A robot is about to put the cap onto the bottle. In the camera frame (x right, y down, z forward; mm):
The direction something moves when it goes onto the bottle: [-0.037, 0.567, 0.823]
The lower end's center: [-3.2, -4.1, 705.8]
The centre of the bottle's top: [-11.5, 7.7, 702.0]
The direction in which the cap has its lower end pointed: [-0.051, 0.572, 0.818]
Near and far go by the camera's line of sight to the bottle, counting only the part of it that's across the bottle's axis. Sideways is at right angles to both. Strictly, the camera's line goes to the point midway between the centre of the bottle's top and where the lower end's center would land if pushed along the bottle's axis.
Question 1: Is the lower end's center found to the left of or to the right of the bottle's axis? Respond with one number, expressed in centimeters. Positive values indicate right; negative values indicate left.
0.77
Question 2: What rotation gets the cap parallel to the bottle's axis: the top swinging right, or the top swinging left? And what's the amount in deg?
left, 1°
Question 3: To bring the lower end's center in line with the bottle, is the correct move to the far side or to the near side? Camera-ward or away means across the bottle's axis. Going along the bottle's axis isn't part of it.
near side
